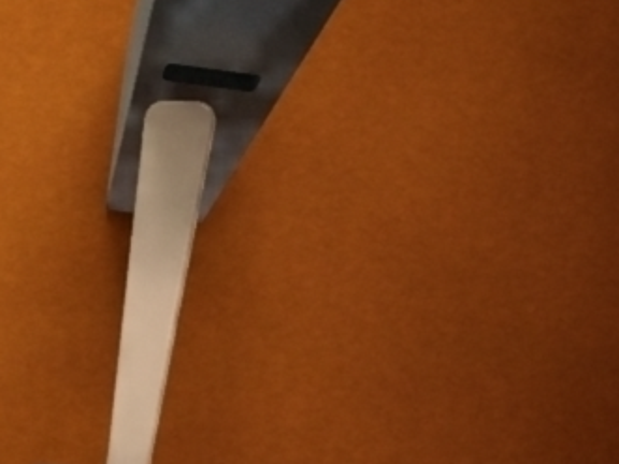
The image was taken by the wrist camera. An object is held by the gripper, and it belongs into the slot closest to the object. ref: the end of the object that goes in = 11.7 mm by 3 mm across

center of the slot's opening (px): [211, 77]
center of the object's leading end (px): [182, 103]
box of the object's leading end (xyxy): [149, 98, 215, 107]
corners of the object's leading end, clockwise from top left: [149, 98], [213, 100], [215, 107], [152, 106]
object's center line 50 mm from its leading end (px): [138, 397]
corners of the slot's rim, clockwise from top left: [166, 62], [263, 75], [254, 92], [161, 79]
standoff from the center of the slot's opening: 5.6 mm
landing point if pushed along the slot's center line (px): [187, 70]

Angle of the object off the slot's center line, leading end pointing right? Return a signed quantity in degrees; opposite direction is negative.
0.6

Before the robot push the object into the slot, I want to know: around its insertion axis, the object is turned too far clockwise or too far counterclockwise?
Too far counterclockwise

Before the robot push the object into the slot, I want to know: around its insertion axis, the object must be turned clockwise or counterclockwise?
Clockwise
